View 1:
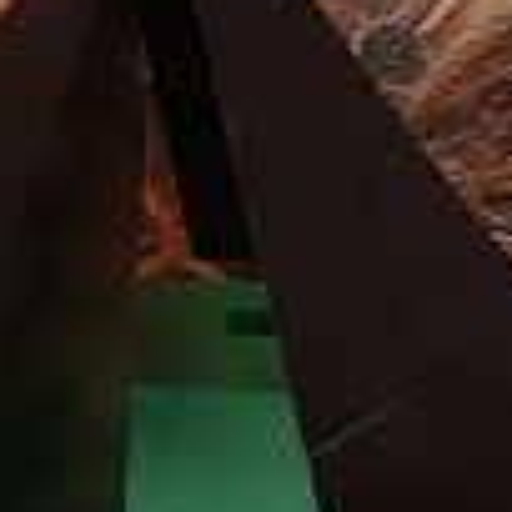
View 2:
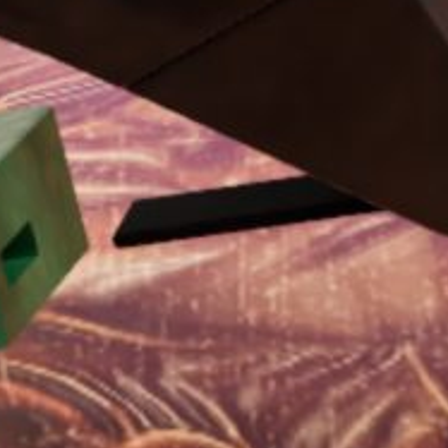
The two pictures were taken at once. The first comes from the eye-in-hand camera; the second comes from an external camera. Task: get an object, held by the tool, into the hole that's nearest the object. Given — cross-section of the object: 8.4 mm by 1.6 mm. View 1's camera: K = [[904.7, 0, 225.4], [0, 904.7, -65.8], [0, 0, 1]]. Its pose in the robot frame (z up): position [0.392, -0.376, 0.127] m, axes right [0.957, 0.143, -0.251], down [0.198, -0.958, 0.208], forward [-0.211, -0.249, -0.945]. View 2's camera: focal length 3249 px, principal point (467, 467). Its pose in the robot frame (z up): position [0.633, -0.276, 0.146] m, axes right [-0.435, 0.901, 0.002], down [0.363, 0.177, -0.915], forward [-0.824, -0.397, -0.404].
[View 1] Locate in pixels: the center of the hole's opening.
(271, 323)
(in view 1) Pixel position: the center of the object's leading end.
(231, 257)
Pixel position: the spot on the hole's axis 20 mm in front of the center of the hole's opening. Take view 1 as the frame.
(238, 182)
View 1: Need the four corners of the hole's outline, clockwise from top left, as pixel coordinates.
(230, 309), (318, 312), (313, 338), (223, 334)
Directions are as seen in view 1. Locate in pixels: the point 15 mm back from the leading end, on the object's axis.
(208, 145)
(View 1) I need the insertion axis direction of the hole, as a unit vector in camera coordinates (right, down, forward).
[0.19, 0.91, 0.37]
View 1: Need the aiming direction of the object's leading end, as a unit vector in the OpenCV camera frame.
[0.16, 0.91, 0.38]
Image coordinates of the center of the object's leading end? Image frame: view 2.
(123, 224)
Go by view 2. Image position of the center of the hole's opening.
(19, 254)
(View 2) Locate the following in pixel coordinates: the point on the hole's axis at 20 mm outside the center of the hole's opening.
(214, 223)
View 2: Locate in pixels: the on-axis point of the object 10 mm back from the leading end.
(220, 210)
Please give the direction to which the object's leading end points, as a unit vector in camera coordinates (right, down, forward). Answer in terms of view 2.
[-0.96, 0.12, 0.25]
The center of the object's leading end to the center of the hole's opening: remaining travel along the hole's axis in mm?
10.2 mm
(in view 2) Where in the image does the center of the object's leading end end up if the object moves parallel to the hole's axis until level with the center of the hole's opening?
(25, 240)
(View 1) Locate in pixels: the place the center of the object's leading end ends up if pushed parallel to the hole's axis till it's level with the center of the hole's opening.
(248, 326)
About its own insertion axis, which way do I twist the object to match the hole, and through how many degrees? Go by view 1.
Clockwise, through 7 degrees.
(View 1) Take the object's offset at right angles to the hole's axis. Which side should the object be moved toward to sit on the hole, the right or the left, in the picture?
right
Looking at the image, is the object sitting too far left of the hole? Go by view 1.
Yes
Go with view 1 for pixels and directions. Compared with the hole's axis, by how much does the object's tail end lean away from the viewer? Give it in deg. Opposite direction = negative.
0
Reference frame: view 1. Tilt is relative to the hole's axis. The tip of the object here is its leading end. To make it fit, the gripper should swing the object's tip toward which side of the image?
Right
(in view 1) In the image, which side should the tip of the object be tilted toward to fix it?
Right
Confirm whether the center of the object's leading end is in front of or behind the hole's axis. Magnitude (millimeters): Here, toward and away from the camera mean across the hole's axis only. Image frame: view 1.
0.5 mm behind
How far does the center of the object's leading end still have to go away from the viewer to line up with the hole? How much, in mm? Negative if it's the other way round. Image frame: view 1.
-0.5
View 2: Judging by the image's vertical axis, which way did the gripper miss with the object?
Up
